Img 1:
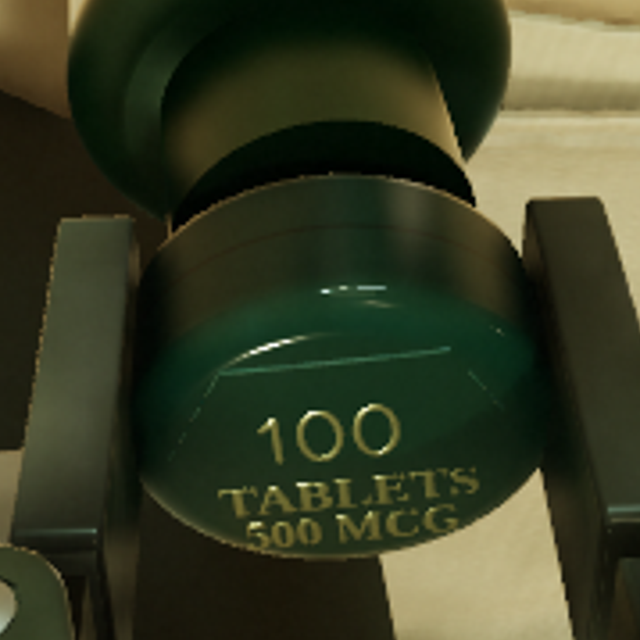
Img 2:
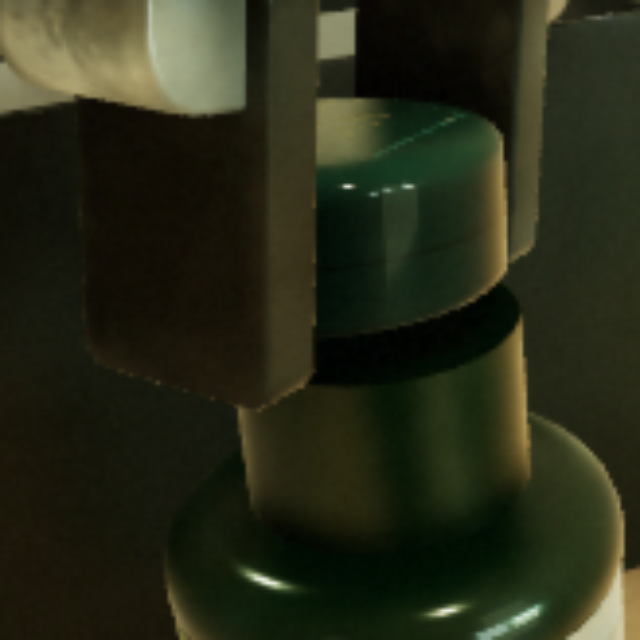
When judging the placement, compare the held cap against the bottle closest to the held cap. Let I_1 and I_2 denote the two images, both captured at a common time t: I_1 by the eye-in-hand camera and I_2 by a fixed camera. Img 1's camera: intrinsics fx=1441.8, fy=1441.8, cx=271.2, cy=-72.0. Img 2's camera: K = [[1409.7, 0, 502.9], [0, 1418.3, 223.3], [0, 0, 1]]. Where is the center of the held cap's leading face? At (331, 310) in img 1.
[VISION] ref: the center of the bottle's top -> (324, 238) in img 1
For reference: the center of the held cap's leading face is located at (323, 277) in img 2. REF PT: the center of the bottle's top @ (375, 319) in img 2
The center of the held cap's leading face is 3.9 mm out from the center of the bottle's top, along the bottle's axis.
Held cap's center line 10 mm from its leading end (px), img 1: (339, 396)
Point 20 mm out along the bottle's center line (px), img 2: (357, 136)
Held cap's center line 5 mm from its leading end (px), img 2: (319, 231)
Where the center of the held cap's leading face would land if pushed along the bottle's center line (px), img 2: (327, 310)
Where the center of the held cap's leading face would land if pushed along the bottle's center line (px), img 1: (325, 281)
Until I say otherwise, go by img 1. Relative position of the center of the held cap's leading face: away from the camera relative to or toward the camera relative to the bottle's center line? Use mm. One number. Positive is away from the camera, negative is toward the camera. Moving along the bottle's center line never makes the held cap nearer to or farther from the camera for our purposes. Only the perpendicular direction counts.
6.1
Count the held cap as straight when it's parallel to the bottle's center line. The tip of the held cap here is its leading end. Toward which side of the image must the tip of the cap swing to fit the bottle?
Left
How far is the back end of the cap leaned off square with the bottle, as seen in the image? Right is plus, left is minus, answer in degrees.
-4°
